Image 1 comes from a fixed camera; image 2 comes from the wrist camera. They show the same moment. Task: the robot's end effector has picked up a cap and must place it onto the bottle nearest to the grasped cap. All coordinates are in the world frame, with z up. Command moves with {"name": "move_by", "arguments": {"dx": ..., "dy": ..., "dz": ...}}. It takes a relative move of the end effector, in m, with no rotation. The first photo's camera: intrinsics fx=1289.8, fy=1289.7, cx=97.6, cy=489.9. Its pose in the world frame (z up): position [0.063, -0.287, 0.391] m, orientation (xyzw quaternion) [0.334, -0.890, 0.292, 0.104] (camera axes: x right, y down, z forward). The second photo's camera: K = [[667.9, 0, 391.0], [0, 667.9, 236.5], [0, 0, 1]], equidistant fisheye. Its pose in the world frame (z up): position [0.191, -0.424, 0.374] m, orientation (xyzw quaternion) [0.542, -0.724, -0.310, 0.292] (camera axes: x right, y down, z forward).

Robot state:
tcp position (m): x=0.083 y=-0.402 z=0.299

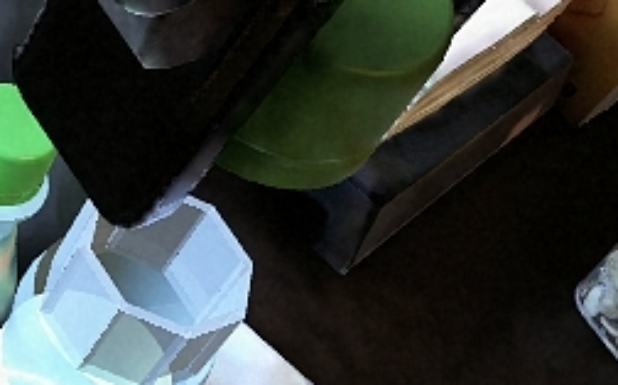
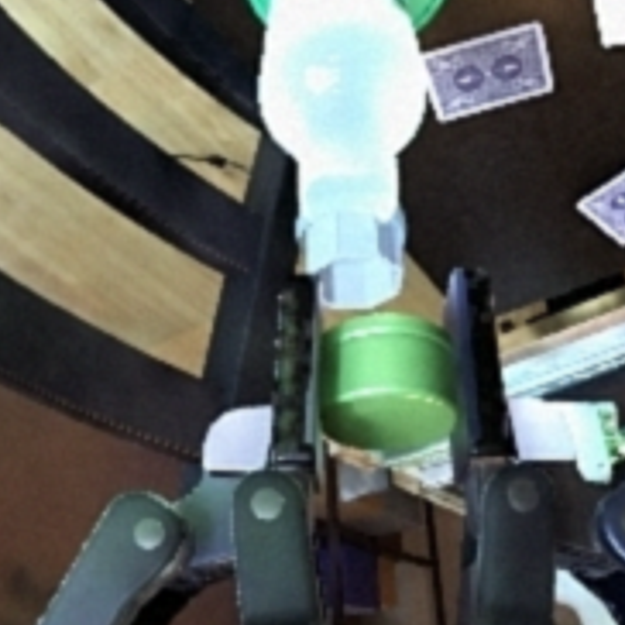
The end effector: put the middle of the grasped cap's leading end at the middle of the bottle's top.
{"name": "move_by", "arguments": {"dx": -0.003, "dy": 0.006, "dz": -0.021}}
